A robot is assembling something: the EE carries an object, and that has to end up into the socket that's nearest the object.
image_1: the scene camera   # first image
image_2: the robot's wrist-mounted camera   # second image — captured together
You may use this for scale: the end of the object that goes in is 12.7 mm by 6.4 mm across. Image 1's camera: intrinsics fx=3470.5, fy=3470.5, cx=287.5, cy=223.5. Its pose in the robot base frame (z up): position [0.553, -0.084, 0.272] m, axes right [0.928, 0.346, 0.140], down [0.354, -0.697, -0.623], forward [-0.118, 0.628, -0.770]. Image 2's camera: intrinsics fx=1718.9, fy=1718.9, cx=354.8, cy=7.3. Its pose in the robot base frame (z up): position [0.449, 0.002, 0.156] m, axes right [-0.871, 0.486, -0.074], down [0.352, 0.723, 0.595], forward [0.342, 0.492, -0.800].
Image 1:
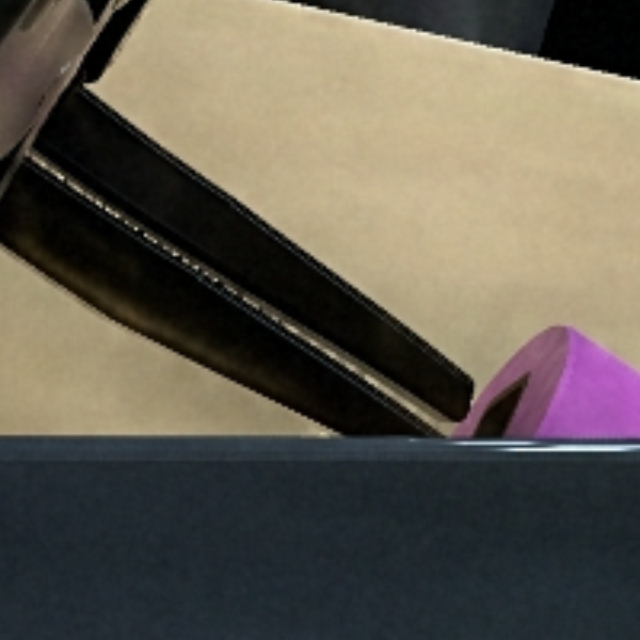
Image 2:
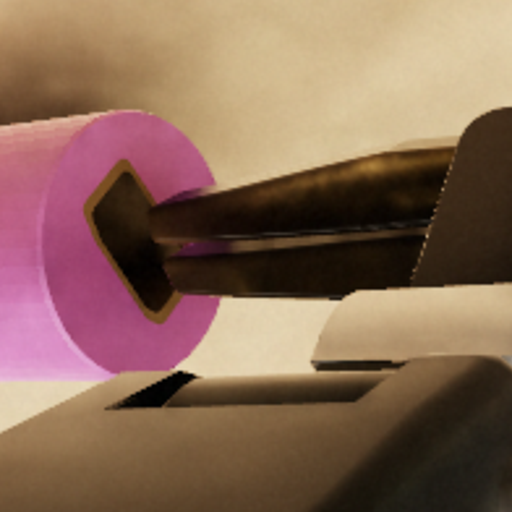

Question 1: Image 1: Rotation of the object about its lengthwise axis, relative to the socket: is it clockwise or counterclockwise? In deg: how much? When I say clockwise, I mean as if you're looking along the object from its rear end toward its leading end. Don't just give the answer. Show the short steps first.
Across its leading end, its midline runs from [426, 484] to [481, 396]
Matched to the socket, that would run from [434, 481] to [473, 400]
So it's rolled about 22° clockwise
So: 22° clockwise
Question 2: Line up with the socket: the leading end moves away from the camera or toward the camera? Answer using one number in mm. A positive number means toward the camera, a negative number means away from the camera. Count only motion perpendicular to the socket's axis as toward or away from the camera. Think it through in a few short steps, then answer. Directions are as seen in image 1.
Image 1: leading end at [453, 440], socket at [476, 458]
Image 2: leading end at [170, 240], socket at [140, 243]
Let g be the gap along the axis, d the offset away from image 1's camera, and s the offset downward in image 1
s ≈ -0.3 mm
In image 1 it looks 2.6 mm out along the axis: 0.97 g + 0.23 d = 2.6
In image 2 it looks 3.1 mm out along the axis: 0.72 g + 0.69 d - 0.11 s = 3.1
Solving: g = 2.2 mm, d = 2.2 mm
So: 2.2
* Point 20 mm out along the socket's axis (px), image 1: [288, 336]
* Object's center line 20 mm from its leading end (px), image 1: [268, 316]
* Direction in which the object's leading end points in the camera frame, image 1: [0.82, 0.55, 0.16]
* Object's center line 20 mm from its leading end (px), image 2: [316, 233]
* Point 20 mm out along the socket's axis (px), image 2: [286, 232]
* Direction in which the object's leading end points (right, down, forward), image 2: [-0.79, 0.12, 0.60]
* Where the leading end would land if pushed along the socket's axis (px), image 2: [156, 241]
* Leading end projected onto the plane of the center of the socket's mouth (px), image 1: [473, 453]
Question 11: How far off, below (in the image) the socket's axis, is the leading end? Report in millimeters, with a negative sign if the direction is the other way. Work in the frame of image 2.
-0.1
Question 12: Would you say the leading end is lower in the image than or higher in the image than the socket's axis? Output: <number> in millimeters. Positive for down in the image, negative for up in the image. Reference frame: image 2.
-0.1
